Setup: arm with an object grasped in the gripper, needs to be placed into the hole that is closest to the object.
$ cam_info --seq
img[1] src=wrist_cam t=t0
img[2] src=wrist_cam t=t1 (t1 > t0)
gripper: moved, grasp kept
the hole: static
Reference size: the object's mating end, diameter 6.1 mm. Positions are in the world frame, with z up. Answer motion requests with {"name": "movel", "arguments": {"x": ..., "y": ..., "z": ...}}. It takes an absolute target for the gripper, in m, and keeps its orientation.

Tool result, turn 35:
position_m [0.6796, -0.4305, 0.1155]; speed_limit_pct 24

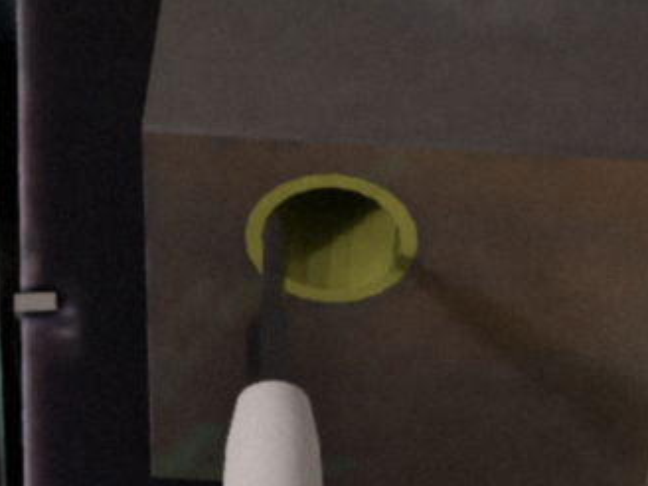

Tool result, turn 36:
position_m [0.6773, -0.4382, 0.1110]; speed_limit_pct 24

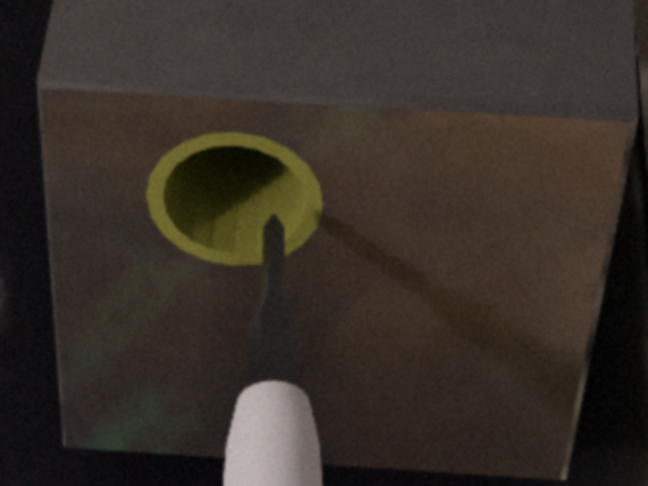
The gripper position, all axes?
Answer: [0.6773, -0.4382, 0.1110]
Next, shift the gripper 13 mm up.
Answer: {"name": "movel", "arguments": {"x": 0.6773, "y": -0.4382, "z": 0.1240}}
